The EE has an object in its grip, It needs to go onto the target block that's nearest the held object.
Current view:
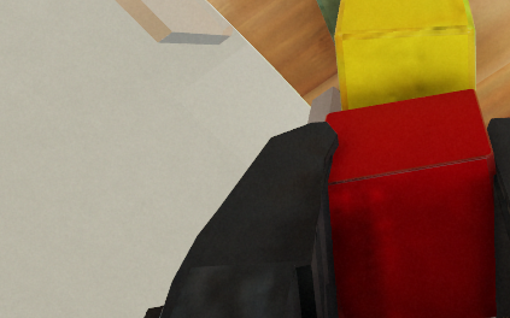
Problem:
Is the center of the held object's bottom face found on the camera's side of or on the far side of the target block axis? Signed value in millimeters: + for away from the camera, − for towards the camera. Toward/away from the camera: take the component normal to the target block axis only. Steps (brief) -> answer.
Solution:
Leading end at x=412, y=165, target block at x=408, y=92
Gap along the axis ≈ 11.9 mm
Pushed straight on, it lands at x=411, y=129
Its miss has a component of 37.0 px away from the camera
Scale that way ≈ 4.0 px/mm
Offset = 37.0 / 4.0 = 9.2 mm
Answer: 9.2
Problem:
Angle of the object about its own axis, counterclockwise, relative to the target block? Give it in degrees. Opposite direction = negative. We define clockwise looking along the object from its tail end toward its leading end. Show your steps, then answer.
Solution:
Across its leading end, its midline runs from x=339, y=177 to x=485, y=152
Matched to the target block, that would run from x=338, y=169 to x=486, y=161
So it's rolled about 7° counterclockwise
Answer: 7
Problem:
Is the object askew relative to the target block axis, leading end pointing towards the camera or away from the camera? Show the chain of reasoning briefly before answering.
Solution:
Leading end at x=412, y=165
20 mm back along its center line: x=414, y=221
If it were straight, that would be at x=414, y=239
The difference has a component of 17.4 px towards the camera
At about 4.6 px/mm, that's 17.4 / 4.6 = 3.8 mm
Its tail end leans asin(3.8 / 20) = 11° that way, so its leading end points away from the camera
Answer: away
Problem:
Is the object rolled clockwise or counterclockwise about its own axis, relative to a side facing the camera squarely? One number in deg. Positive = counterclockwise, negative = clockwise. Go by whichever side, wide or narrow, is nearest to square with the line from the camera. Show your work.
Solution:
Across its leading end, its midline runs from x=339, y=177 to x=485, y=152
Square to the camera, that would run from x=338, y=168 to x=486, y=162
So it's rolled about 8° counterclockwise
Answer: 8
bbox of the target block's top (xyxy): [333, 27, 477, 153]
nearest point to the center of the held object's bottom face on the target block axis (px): x=408, y=126
